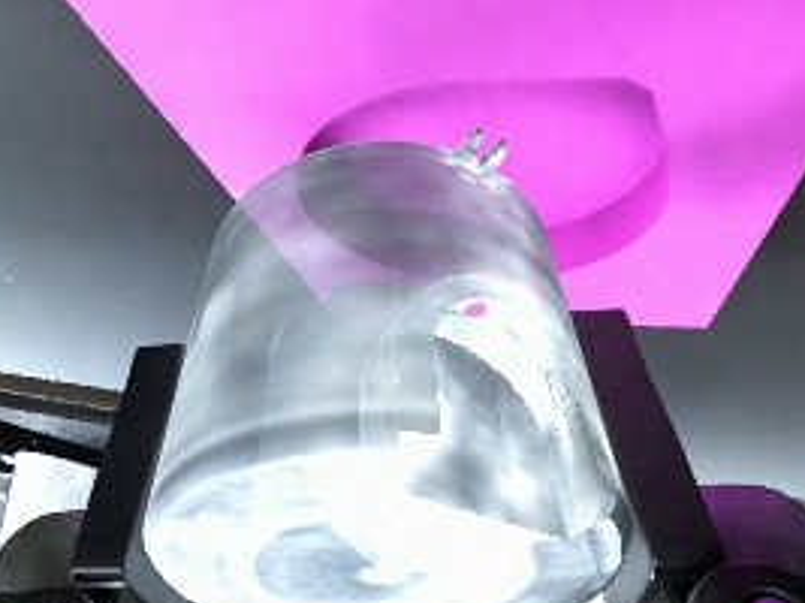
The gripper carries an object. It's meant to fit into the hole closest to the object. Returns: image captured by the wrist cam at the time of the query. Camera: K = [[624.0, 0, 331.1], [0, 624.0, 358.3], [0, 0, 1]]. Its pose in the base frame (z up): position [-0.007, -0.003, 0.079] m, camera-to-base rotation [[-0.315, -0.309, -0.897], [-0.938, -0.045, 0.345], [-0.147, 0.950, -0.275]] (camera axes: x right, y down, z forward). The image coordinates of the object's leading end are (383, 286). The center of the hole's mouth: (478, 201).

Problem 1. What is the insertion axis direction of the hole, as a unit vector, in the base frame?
[0.00, 0.00, -1.00]
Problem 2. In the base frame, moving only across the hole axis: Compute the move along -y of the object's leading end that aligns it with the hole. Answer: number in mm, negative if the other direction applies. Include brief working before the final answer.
Move right ≈ 14.4 mm, along [-0.22, -0.97, 0.00]
Move to the far side ≈ -4.4 mm, along [-0.97, 0.22, 0.00]
y: 14.4 × -0.97 + -4.4 × 0.22 = -14.9 mm
=> 14.9
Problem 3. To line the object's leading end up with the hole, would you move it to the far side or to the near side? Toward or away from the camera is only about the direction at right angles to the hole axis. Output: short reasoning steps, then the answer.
Leading end at (383, 286), hole at (478, 201)
Gap along the axis ≈ 15.4 mm
Pushed straight in, it lands at (394, 208)
Its miss has a component of 13.3 px to the far side
Scale that way ≈ 3.02 px/mm
Offset = 13.3 / 3.02 = 4.4 mm
=> near side
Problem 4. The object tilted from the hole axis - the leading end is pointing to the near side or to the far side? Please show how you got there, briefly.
If it were straight, the object would be seen about 67° from end-on
It's seen about 42° from end-on
Its tail end leans 67 - 42 = 25° to the near side, so its leading end points to the far side
=> far side
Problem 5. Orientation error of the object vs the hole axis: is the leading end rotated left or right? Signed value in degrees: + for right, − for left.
-8
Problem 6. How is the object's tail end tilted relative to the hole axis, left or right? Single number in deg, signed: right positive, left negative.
8
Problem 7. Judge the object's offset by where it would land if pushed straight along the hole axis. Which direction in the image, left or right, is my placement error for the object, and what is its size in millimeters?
Left, 14.4 mm
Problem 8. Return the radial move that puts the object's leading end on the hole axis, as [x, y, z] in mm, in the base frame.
[1.1, -15.1, 0.0]
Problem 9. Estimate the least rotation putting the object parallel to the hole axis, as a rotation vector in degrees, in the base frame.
[-14, -22, 0]
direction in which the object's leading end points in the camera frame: [0.03, -0.75, 0.66]
